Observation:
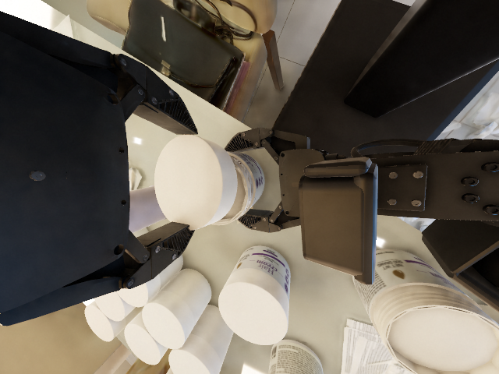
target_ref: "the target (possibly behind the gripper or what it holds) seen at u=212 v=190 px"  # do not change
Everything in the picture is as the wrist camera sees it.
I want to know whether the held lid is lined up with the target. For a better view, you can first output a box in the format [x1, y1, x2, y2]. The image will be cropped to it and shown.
[130, 90, 290, 250]
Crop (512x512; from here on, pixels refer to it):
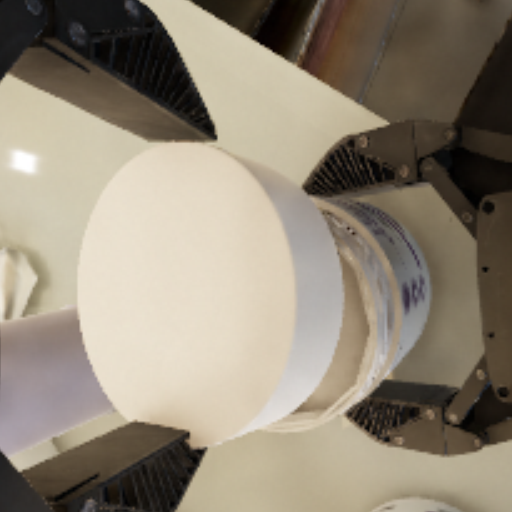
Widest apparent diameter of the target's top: 237 px
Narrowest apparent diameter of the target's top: 201 px
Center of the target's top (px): (264, 321)
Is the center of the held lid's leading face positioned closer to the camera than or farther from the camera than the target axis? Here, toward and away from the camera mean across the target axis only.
Farther
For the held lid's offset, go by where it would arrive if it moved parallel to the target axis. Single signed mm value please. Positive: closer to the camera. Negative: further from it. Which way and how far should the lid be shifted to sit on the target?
4.6
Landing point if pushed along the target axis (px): (244, 291)
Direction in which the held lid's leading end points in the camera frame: [0.43, -0.04, 0.90]
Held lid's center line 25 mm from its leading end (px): (173, 296)
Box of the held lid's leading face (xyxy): [139, 159, 343, 427]
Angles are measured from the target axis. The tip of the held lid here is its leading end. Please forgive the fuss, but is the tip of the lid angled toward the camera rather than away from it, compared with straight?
Yes
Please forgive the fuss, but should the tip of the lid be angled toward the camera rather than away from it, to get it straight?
No
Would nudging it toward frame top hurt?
Yes
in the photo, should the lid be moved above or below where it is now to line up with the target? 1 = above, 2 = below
2
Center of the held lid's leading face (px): (228, 295)
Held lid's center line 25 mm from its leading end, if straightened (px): (182, 307)
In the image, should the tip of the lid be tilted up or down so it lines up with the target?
up
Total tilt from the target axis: 11 deg
